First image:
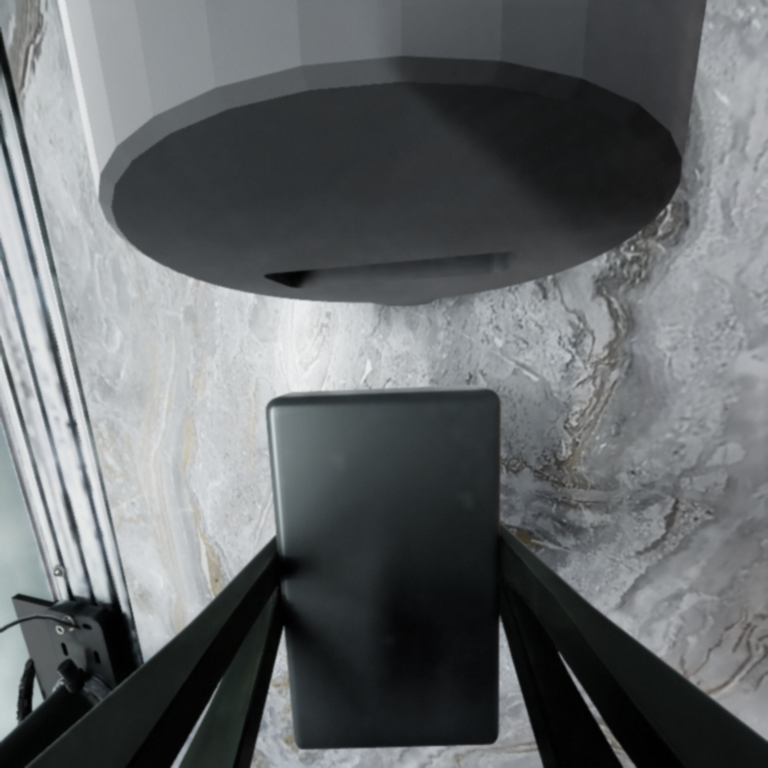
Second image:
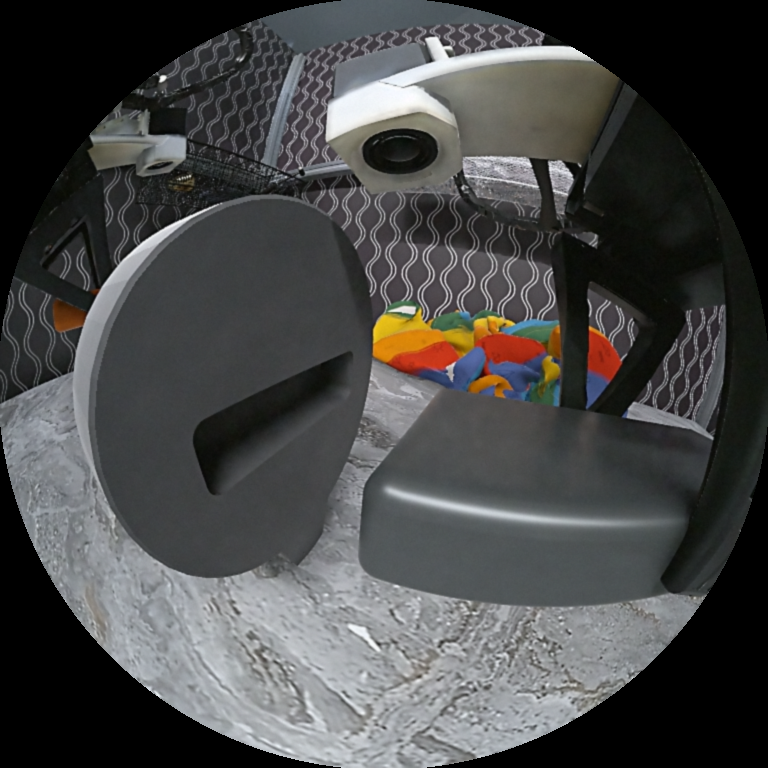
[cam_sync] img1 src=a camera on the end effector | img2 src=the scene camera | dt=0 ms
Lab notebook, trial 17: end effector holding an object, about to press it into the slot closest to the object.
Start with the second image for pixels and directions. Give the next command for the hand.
Swing the object's rear end 3.9° toward the bottom of the picture, pivoting on its leading end. Turn it 10.4° counterclockwise, as seen from its rear end. Move the object 0.8 mm toward the top of the picture and 2.0 mm to the far side. Then guide it straight in.
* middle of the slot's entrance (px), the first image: (385,273)
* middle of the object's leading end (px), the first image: (382,390)
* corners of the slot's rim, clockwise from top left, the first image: (257,274), (528,249), (503,272), (294,288)
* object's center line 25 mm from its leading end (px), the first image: (385,467)
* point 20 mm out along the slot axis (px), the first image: (387,342)
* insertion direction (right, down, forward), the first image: [-0.03, -0.99, -0.17]
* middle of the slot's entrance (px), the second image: (297,406)
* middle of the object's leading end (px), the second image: (412,444)
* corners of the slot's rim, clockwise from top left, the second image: (188,427), (353,348), (350,395), (212,502)
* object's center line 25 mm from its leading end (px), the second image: (516,463)
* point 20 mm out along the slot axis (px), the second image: (359,426)
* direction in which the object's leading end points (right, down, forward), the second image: [-0.94, -0.15, 0.30]
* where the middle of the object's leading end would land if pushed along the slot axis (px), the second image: (293,407)
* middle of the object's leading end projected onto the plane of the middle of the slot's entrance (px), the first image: (378,273)
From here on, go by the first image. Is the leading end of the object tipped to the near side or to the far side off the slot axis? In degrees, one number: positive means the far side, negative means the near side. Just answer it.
+4.0
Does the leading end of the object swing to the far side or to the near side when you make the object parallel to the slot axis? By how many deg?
near side, 4.0°
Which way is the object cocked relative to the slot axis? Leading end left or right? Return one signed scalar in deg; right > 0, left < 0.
-0.4
